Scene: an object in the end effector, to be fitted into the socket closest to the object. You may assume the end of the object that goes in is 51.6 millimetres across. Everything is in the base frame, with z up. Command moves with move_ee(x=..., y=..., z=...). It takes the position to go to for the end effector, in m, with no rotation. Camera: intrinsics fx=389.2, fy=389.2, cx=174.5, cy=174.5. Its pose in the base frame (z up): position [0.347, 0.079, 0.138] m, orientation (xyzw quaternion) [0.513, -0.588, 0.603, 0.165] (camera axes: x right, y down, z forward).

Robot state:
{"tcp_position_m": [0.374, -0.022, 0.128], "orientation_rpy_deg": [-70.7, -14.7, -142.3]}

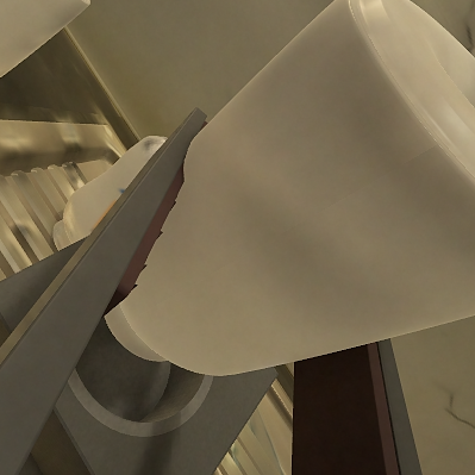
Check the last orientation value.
[-70.7, -14.7, -142.3]
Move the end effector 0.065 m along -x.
move_ee(x=0.309, y=-0.022, z=0.128)
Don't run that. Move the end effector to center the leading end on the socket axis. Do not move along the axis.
move_ee(x=0.367, y=-0.026, z=0.130)
